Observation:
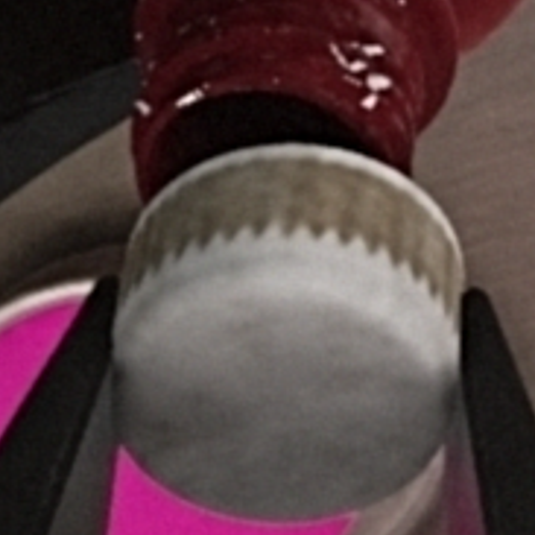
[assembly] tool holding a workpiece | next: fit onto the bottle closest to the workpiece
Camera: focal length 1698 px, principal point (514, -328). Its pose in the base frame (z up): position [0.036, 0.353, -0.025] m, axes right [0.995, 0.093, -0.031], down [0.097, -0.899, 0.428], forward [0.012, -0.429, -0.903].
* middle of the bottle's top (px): (263, 183)
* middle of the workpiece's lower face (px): (295, 274)
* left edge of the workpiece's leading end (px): (128, 249)
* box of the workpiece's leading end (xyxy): [127, 142, 462, 394]
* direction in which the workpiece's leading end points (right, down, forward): [-0.03, -0.42, 0.91]
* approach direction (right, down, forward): [0.03, -0.43, 0.90]
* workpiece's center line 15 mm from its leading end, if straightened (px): (269, 410)
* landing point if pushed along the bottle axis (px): (305, 223)
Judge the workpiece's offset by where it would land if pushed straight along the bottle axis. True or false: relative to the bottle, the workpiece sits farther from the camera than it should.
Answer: True
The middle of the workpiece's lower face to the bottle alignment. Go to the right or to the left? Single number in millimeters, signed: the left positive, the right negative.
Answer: 5
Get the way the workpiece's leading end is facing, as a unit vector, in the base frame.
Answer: [-0.06, -0.01, -1.00]
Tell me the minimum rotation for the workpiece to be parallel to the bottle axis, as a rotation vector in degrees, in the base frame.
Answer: [1, -3, 0]
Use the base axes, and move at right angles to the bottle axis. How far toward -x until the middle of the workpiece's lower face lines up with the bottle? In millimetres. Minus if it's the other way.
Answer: 4
